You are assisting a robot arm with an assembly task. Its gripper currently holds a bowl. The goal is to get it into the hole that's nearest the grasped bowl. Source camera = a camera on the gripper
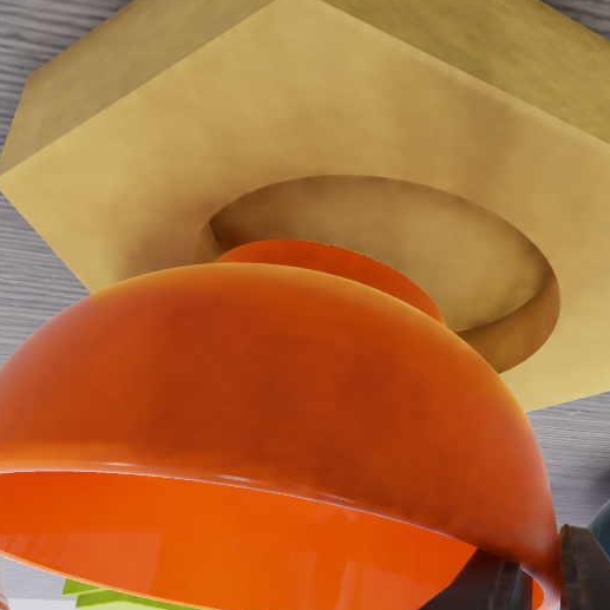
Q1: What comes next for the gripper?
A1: Swing the bowl's tail end 5 degrees right, pivoting on its leading end. Shift the bowl 11.3 mm right and 1.2 mm away from the camera. Then guide it straight in.
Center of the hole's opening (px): (384, 305)
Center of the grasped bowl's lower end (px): (331, 313)
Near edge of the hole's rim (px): (403, 180)
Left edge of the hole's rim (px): (193, 278)
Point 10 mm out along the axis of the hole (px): (381, 343)
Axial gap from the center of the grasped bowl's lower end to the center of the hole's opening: 4.8 mm
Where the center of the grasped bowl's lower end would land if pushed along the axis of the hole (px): (333, 295)
